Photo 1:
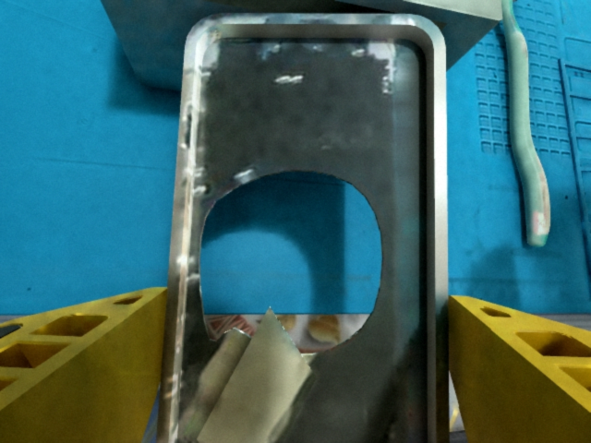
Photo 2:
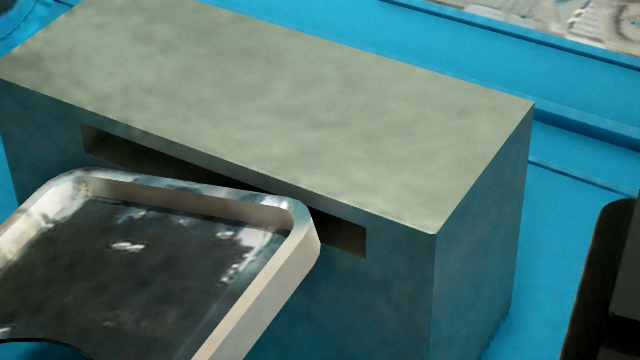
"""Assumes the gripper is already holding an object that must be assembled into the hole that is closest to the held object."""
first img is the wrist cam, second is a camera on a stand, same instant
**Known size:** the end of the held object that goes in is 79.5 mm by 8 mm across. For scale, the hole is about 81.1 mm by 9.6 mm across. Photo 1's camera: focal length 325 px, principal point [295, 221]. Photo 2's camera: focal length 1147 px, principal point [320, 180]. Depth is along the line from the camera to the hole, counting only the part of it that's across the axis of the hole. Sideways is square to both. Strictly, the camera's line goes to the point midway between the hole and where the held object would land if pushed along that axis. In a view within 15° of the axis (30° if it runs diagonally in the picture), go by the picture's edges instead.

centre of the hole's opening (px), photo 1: [325, 11]
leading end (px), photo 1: [313, 22]
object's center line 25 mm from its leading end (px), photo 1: [311, 97]
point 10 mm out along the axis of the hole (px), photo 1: [325, 39]
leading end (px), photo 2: [192, 194]
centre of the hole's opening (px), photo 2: [215, 186]
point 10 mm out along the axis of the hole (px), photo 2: [190, 211]
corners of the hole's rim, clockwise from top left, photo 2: [78, 121], [366, 227], [366, 259], [84, 151]
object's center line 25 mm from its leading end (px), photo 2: [129, 264]
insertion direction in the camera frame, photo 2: [0.51, -0.56, 0.66]
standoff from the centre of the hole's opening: 4 mm
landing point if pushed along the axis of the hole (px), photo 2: [202, 184]
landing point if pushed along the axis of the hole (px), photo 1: [314, 11]

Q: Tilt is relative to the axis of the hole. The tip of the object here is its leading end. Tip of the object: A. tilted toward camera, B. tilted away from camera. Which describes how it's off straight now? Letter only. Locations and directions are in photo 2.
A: A

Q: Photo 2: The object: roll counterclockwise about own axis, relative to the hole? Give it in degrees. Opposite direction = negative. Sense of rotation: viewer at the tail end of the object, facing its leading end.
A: 13

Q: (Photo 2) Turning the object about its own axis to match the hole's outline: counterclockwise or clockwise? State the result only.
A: clockwise

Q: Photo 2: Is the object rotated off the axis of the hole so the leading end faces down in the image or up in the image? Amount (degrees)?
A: 3° up

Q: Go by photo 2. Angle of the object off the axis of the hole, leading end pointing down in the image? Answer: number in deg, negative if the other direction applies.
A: -3

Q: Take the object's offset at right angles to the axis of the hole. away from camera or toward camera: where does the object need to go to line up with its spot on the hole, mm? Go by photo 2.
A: toward camera, 3 mm

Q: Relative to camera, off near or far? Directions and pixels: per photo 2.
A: Far
